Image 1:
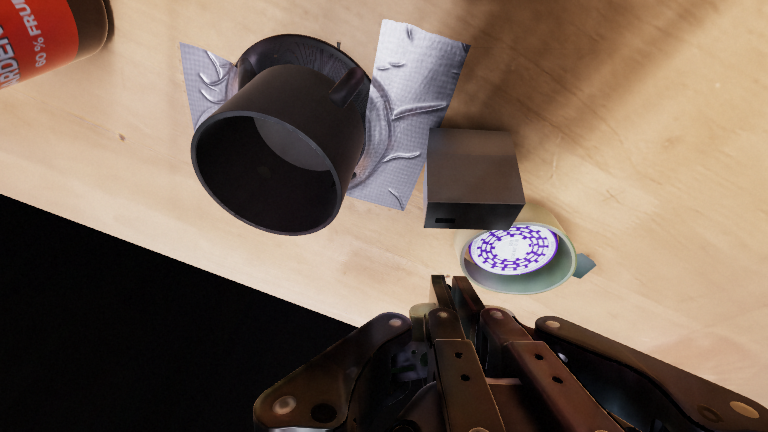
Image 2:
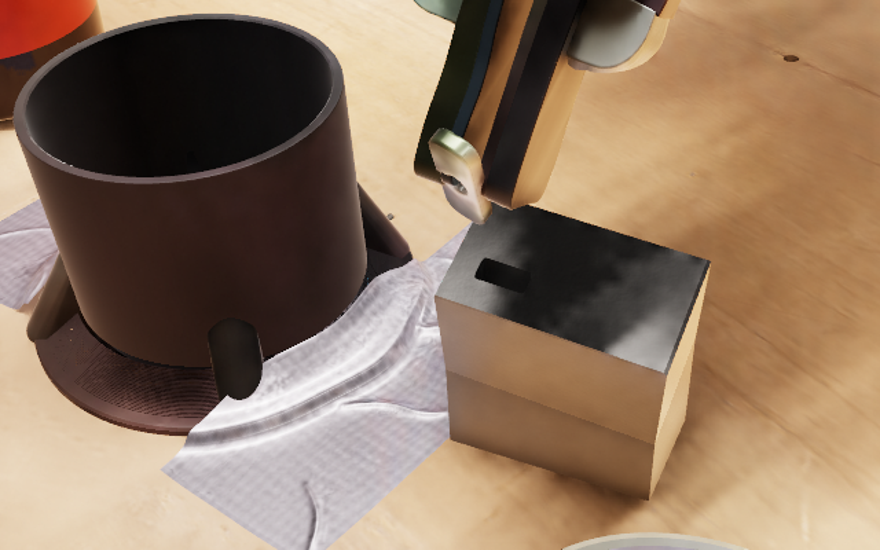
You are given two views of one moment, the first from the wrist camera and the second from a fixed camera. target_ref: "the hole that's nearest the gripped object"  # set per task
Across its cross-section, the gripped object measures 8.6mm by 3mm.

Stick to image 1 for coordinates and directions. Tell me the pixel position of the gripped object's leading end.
(443, 283)
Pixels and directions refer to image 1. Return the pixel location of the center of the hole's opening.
(445, 220)
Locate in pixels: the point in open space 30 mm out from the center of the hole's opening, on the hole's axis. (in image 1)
(447, 271)
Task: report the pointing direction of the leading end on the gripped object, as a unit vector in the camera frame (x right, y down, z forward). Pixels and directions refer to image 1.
[0.02, -0.94, 0.33]
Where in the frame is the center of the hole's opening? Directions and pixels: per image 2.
(503, 275)
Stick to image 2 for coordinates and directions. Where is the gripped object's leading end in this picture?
(471, 212)
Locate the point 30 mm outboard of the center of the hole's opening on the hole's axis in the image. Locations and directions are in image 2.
(497, 187)
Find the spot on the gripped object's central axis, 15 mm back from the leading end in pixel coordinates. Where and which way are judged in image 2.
(460, 175)
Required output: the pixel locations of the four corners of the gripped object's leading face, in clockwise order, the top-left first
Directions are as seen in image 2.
(460, 196), (492, 216), (482, 229), (450, 208)
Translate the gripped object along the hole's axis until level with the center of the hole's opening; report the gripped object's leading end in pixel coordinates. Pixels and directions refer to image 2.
(481, 309)
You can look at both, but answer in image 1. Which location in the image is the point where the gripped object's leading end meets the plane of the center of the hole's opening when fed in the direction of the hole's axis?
(441, 228)
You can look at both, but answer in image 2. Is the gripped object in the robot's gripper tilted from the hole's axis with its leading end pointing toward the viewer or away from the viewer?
Away
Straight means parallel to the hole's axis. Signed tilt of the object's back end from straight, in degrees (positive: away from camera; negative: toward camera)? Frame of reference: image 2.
-11°
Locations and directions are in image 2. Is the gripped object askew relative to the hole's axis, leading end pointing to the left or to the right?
Right
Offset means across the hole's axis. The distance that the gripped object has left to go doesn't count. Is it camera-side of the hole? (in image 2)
Yes.
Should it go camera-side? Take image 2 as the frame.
No.
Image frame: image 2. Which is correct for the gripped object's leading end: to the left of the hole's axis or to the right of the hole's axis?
Left
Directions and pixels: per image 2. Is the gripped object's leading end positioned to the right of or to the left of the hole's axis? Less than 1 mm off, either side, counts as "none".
Left
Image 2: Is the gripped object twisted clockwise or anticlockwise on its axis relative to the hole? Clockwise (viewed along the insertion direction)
Clockwise
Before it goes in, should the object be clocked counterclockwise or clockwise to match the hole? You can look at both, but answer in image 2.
counterclockwise
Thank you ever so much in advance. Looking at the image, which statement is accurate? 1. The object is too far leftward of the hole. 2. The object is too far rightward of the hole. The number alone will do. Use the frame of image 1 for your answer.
1
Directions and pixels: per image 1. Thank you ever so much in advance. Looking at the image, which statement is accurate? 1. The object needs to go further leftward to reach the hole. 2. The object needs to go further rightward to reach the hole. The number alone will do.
2
